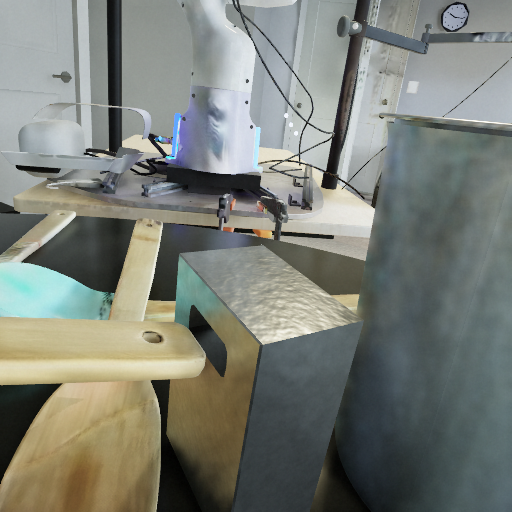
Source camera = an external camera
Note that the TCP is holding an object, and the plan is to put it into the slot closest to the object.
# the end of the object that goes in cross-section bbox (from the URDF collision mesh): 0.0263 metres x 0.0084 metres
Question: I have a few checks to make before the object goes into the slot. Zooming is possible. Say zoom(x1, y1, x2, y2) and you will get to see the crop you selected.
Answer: zoom(0, 222, 290, 512)
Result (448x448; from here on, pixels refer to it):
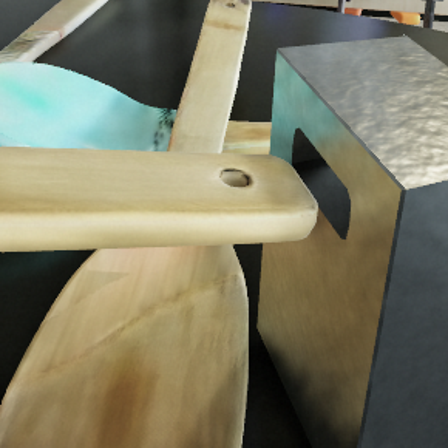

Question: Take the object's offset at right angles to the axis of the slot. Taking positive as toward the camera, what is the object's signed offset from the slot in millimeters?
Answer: -5.4 mm

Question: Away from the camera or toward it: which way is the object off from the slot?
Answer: away

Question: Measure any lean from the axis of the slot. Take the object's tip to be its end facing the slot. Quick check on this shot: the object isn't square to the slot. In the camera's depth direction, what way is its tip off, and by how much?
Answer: Away from the camera, 6°

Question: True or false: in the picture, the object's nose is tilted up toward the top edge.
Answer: False

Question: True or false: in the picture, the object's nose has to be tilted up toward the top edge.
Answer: True

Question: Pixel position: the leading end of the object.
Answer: (303, 194)

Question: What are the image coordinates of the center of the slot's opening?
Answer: (318, 180)

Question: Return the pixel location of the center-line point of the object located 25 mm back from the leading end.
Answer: (194, 198)

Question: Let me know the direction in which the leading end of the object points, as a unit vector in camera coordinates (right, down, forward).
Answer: [0.82, 0.09, 0.57]

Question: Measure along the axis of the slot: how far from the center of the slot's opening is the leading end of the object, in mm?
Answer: 2.2 mm

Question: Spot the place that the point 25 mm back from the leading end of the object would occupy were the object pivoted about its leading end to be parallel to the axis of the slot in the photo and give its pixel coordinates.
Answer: (192, 218)

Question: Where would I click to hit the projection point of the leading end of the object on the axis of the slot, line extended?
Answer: (309, 182)

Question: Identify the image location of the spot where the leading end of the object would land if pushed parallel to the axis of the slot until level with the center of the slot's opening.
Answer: (311, 192)
